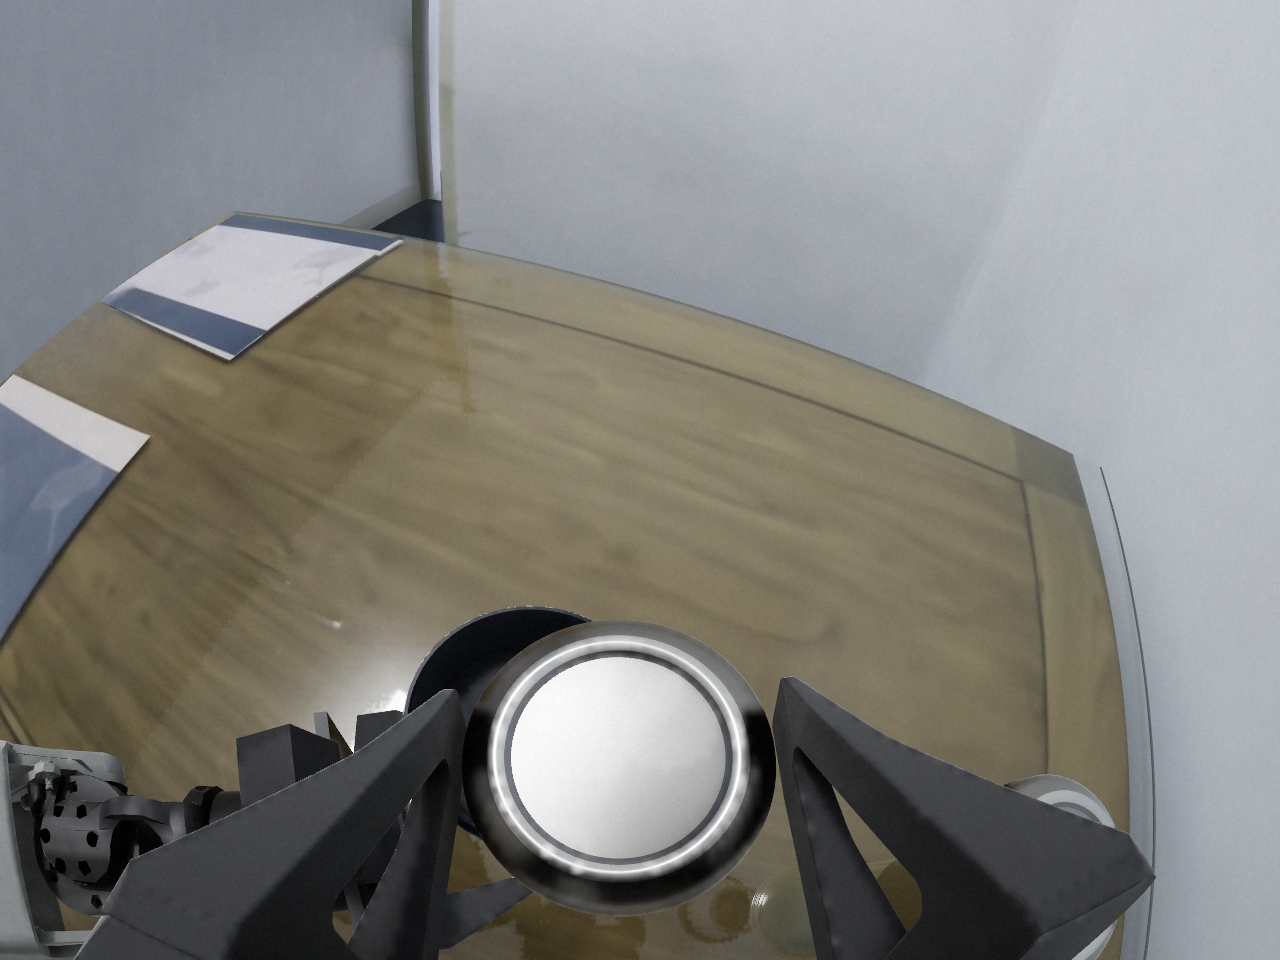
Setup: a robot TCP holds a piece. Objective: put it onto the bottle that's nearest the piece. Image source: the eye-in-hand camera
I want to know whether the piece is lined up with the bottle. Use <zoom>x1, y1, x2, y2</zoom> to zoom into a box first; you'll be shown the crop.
<zoom>300, 280, 980, 960</zoom>
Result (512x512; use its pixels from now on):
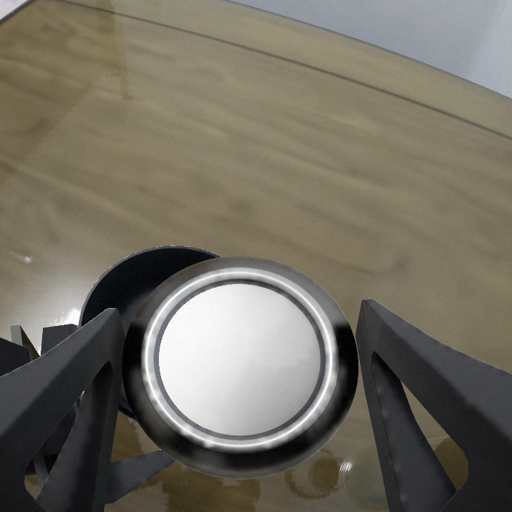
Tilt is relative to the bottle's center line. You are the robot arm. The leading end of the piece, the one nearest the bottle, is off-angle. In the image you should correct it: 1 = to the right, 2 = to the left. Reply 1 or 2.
2
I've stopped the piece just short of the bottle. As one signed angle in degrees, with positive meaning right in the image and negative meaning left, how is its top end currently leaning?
-5°
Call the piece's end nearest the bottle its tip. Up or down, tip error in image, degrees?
Up 2°
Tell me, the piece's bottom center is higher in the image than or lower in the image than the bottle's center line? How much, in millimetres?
11.3 mm lower
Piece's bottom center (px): [240, 366]
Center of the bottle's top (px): [173, 330]
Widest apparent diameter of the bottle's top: 196 px
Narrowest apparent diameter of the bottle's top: 181 px
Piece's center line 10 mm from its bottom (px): [239, 358]
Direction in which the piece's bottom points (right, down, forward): [-0.02, 0.65, 0.76]
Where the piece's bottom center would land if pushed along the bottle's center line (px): [238, 370]
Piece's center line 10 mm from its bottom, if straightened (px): [243, 357]
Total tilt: 5°
